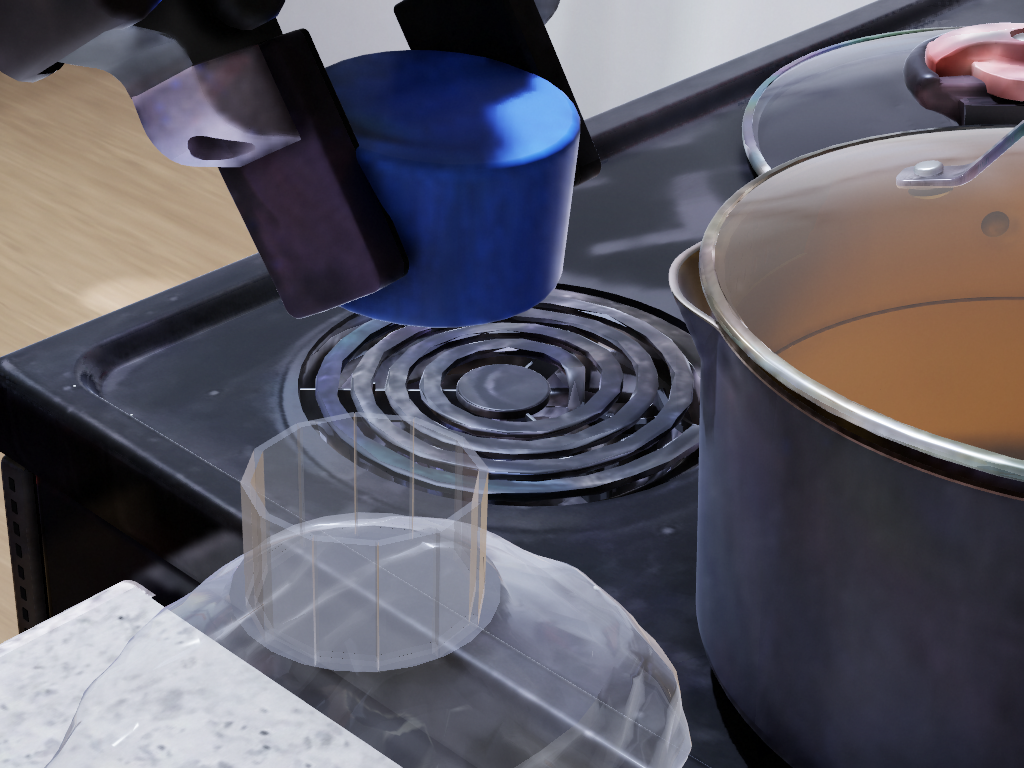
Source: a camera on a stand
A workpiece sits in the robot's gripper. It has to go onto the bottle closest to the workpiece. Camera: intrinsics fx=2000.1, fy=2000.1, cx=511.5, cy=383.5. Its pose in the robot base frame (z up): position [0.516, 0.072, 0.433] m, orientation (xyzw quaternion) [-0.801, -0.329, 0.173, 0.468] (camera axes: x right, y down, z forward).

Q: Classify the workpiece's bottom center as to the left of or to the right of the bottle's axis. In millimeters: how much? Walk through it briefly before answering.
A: Bottom at (425, 261), bottle at (365, 475)
Gap along the axis ≈ 22.2 mm
Pushed straight on, it lands at (424, 386)
Its miss has a component of 58.2 px to the right
Scale that way ≈ 6.54 px/mm
Offset = 58.2 / 6.54 = 8.9 mm
Answer: 8.9 mm right
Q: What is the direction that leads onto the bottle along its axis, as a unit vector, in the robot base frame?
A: [0.00, 0.00, -1.00]
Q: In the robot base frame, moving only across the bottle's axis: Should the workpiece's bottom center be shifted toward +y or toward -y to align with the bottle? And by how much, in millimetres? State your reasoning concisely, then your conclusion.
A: Move to the right ≈ -8.9 mm, along [0.69, 0.72, 0.00]
Move away from the viewer ≈ -26.2 mm, along [-0.72, 0.69, 0.00]
y: -8.9 × 0.72 + -26.2 × 0.69 = -24.5 mm
Answer: 24.5 mm -y
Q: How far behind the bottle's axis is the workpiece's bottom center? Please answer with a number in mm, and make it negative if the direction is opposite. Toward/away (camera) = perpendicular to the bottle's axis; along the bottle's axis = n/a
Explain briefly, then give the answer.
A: Bottom at (425, 261), bottle at (365, 475)
Gap along the axis ≈ 22.2 mm
Pushed straight on, it lands at (424, 386)
Its miss has a component of 89.2 px away from the viewer
Scale that way ≈ 3.41 px/mm
Offset = 89.2 / 3.41 = 26.2 mm
Answer: +26.2
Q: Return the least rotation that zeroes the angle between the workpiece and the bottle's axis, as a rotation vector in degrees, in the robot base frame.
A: [1, -4, 0]
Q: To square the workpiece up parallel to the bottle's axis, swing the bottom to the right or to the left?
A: right
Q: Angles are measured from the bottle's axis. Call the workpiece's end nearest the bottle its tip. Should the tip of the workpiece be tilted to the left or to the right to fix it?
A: The tip should be tilted to the right.
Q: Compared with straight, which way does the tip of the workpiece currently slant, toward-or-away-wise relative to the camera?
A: Away from the camera
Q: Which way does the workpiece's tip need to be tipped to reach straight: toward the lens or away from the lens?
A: Toward the lens, by 2°.
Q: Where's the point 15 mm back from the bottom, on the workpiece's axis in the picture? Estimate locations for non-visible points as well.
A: (432, 173)
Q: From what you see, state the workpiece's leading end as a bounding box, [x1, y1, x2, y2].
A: [288, 198, 561, 331]
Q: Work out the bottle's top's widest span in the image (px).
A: 246
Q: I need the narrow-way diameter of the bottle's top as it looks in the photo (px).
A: 132
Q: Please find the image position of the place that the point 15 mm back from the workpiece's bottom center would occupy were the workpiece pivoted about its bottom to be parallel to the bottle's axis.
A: (426, 171)
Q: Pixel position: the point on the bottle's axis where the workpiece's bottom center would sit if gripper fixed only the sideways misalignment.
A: (364, 343)
